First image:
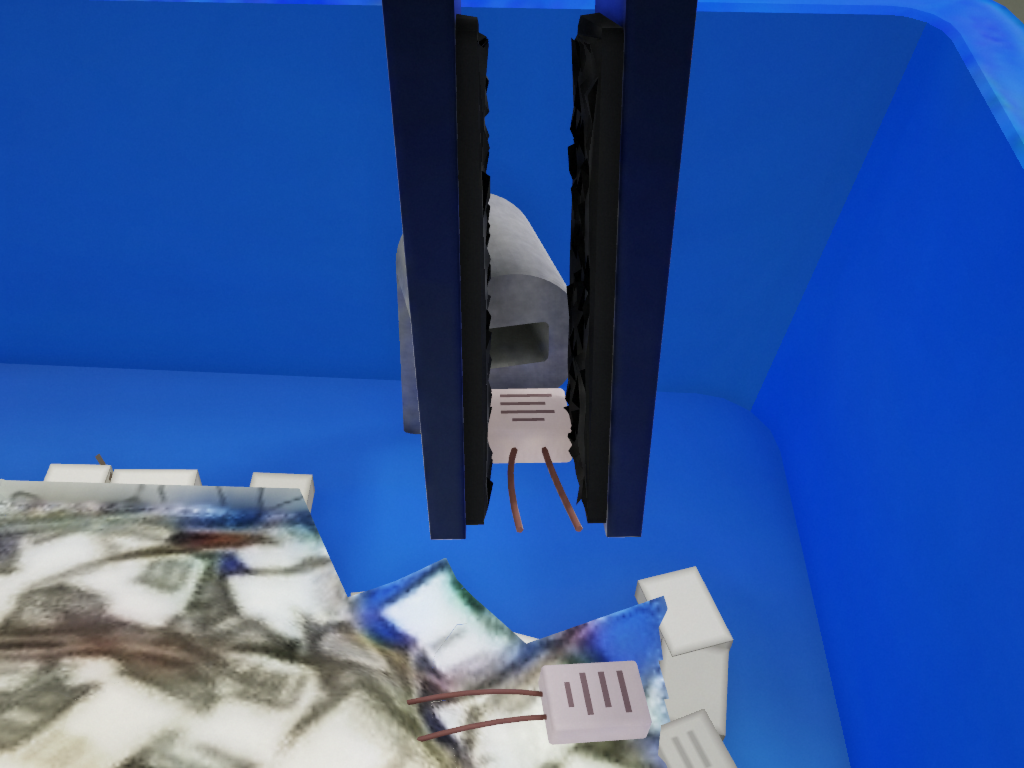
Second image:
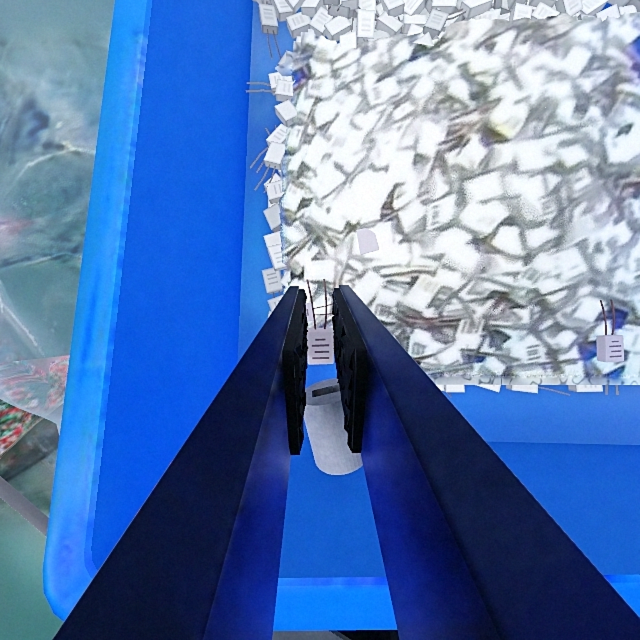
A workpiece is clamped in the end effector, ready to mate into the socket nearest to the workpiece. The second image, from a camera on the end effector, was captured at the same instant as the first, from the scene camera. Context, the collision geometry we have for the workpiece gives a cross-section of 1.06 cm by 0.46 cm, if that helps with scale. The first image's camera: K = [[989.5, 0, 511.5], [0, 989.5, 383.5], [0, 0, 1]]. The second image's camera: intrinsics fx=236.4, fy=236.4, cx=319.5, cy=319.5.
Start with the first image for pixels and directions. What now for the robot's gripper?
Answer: Tilt the workpiece's rear end 6 degrees to the right and 17 degrees further from the camera, pivoting on its leading end. Move the workpiece 1.5 mm nearer to the camera. Then push it straight in.
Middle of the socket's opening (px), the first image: (505, 346)
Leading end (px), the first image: (525, 402)
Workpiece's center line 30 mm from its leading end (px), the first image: (535, 507)
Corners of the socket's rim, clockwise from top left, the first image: (461, 332), (549, 320), (548, 361), (463, 372)
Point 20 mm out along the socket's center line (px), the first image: (541, 427)
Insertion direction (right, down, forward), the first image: [-0.23, -0.55, 0.80]
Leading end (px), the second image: (320, 362)
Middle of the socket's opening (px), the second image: (327, 390)
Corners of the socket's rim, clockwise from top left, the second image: (312, 390), (341, 383), (343, 390), (311, 397)
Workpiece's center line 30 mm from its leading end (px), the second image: (319, 290)
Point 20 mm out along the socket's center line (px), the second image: (315, 344)
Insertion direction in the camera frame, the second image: [0.23, 0.97, 0.13]
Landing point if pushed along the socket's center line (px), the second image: (327, 388)
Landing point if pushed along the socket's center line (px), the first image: (505, 356)
